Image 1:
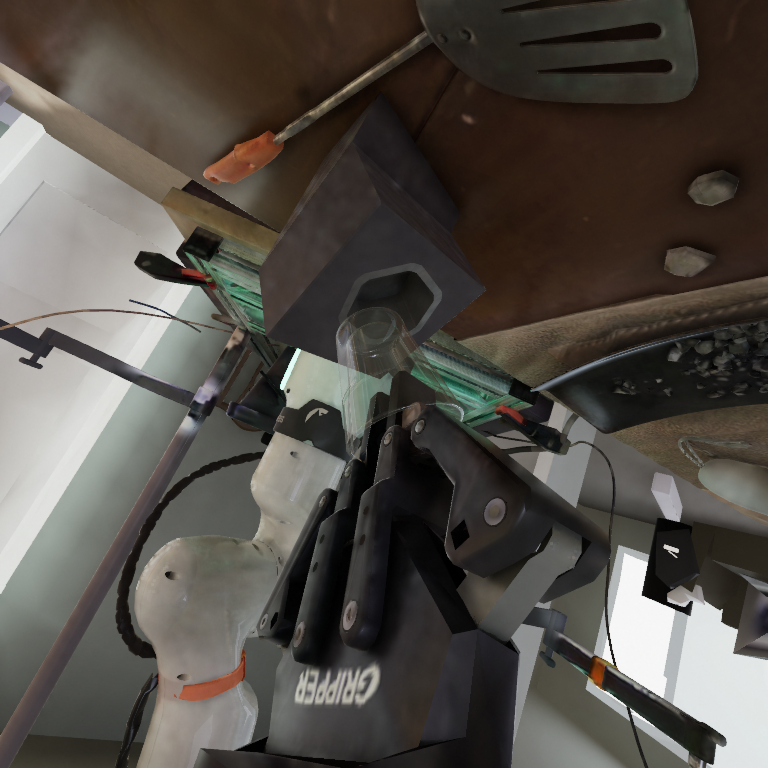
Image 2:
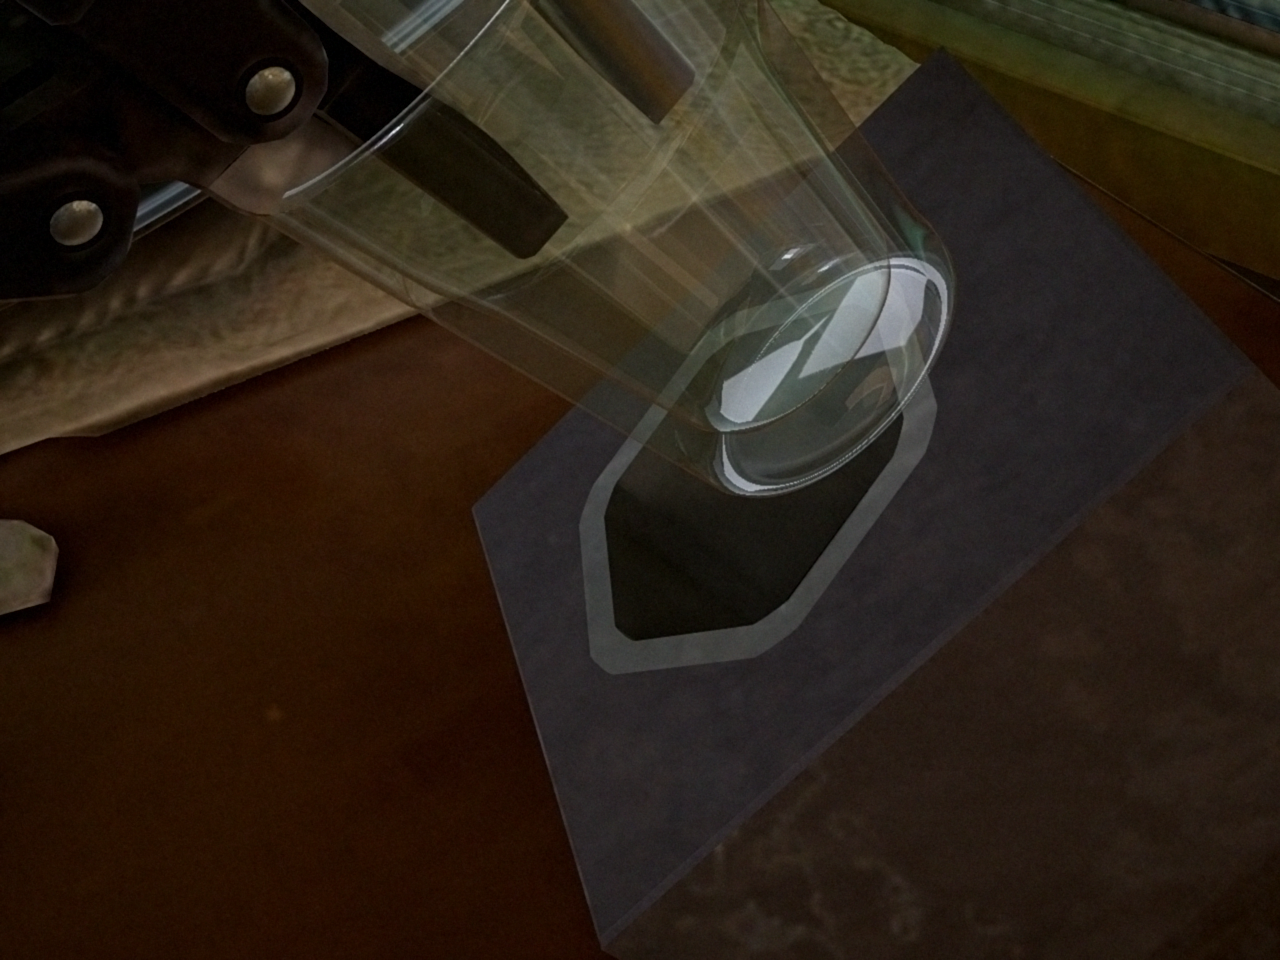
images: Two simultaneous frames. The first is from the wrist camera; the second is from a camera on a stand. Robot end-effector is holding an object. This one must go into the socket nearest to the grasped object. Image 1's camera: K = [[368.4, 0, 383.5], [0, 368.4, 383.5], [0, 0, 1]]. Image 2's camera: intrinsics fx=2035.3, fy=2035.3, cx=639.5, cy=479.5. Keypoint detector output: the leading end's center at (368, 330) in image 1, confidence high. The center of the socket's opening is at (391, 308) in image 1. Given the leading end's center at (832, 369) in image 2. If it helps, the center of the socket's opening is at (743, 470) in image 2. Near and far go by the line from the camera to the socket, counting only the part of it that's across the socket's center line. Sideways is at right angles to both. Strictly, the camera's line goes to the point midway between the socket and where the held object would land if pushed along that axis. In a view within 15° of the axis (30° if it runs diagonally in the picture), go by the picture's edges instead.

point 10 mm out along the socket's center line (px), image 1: (396, 321)
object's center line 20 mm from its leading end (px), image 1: (379, 360)
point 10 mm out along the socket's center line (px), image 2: (685, 423)
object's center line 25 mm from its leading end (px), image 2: (679, 227)
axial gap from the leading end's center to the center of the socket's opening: 3.5 mm
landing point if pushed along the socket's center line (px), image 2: (852, 387)
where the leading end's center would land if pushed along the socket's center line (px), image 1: (367, 325)

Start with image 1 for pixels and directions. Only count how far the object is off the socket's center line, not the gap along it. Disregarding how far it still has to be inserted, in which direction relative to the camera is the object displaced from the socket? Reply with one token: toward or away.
away

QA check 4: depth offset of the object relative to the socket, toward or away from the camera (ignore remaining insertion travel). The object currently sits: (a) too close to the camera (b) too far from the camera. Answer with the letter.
b

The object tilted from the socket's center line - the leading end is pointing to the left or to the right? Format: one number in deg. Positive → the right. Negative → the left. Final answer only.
-1

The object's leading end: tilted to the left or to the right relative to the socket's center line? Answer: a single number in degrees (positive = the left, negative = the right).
+1

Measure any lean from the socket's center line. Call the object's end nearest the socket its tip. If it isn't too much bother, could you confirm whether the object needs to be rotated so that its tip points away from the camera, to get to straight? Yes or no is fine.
Yes

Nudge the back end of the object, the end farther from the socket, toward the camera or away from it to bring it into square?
Toward the camera
